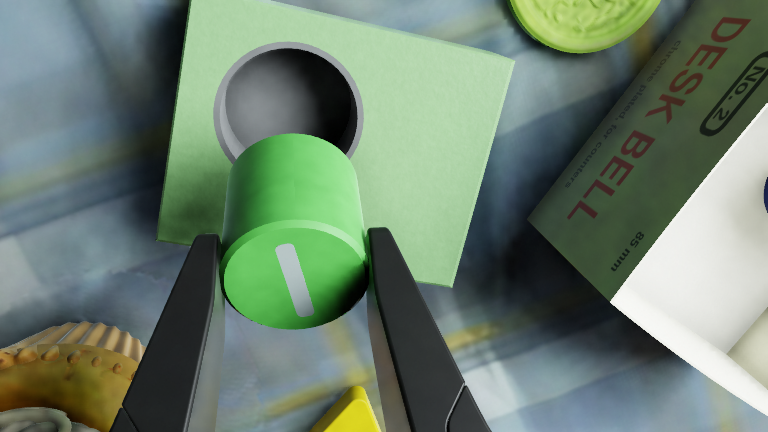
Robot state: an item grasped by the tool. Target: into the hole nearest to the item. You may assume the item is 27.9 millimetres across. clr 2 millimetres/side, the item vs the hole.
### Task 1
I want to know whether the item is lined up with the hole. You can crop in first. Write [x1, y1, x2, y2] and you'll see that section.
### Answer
[80, 0, 460, 380]
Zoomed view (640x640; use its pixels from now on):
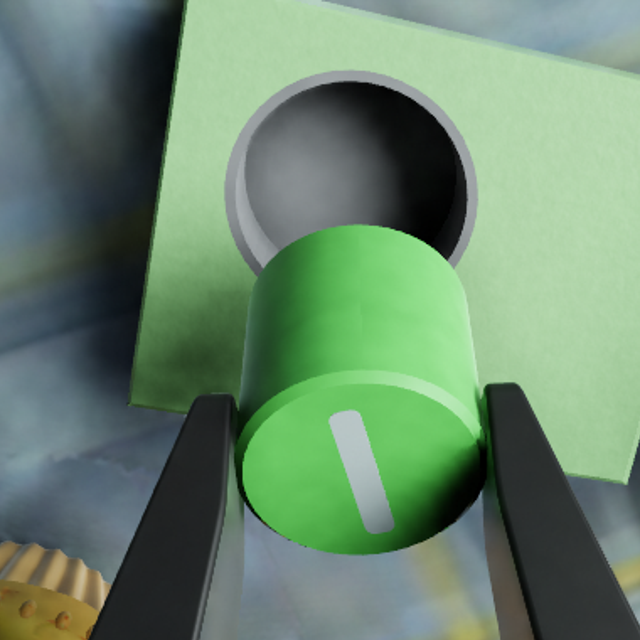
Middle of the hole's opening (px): [353, 198]
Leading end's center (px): [359, 313]
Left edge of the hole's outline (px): [235, 201]
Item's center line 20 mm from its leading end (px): [361, 414]
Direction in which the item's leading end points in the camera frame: [-0.11, -0.62, 0.77]
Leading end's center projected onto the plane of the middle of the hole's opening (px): [357, 281]
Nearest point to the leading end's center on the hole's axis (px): [354, 222]

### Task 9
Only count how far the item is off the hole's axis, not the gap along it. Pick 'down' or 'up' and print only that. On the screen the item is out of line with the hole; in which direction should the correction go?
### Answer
up

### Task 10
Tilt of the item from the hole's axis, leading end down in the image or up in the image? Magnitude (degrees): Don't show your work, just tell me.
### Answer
20° up

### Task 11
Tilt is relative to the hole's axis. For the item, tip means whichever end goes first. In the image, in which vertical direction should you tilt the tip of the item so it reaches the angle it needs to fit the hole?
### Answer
Down

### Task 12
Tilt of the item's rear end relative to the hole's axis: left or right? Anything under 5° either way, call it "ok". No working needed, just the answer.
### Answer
ok
